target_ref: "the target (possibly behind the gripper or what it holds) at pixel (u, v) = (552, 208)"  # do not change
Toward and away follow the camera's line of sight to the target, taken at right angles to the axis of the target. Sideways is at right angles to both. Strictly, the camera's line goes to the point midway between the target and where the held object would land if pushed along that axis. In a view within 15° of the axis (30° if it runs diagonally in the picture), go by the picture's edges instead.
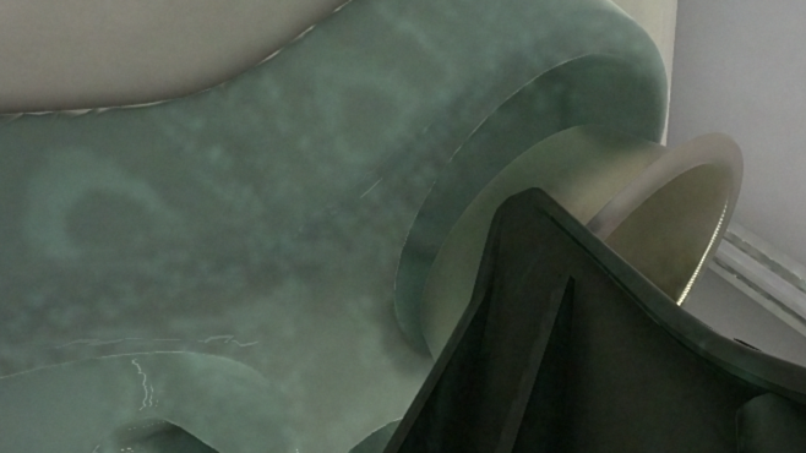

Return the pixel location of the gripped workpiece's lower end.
(535, 236)
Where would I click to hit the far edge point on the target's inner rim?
(600, 251)
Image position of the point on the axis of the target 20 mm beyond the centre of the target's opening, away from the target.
(592, 239)
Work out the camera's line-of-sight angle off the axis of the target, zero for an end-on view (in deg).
61°
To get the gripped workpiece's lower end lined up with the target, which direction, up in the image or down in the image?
up
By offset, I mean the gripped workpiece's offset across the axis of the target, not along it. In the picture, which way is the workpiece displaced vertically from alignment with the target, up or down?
Down
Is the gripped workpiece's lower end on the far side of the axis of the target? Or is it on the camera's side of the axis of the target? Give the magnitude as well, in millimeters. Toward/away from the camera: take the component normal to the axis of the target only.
camera's side, 0.9 mm
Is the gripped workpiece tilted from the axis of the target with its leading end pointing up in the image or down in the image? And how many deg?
up, 1°
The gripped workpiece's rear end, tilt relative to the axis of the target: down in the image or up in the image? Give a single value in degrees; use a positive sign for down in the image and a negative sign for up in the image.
1
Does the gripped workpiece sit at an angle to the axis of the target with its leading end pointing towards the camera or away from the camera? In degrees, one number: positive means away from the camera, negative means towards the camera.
-1
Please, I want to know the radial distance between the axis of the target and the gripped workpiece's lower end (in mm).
11.4 mm
